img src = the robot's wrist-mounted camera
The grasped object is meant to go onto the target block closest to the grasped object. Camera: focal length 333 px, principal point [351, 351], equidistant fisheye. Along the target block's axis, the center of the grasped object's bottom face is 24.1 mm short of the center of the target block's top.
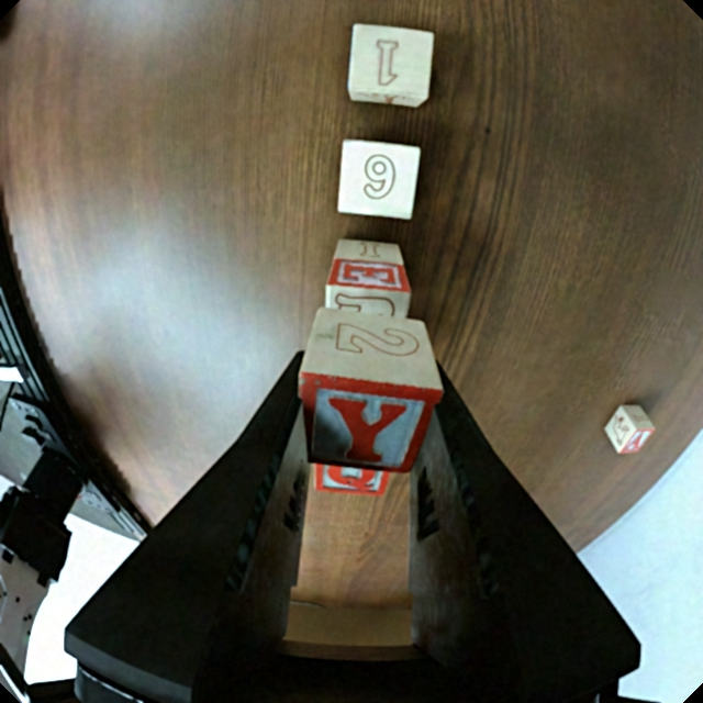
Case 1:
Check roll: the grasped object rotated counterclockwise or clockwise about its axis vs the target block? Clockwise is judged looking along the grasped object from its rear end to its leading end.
Clockwise
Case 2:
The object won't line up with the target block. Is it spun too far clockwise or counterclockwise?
It's spun 3° too far clockwise.
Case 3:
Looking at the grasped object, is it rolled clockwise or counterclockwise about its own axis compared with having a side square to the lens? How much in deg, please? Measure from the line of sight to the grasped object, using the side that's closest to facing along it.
Clockwise, 8 degrees
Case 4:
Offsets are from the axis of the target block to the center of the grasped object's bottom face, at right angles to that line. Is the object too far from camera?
No
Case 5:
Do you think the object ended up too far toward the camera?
Yes
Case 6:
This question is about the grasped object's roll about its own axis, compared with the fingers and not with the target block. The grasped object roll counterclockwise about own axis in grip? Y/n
No
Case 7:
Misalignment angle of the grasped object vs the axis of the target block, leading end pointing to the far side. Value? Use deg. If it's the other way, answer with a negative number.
1
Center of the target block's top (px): [365, 325]
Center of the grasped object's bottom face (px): [364, 357]
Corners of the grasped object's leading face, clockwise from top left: [318, 305], [425, 320], [402, 400], [310, 388]
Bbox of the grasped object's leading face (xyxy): [310, 305, 425, 400]
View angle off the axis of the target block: 30 degrees
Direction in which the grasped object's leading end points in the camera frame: [0.04, -0.55, 0.84]
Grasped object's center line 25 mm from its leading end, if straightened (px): [362, 418]
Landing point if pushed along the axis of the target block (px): [365, 318]
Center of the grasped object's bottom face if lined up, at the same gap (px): [364, 365]
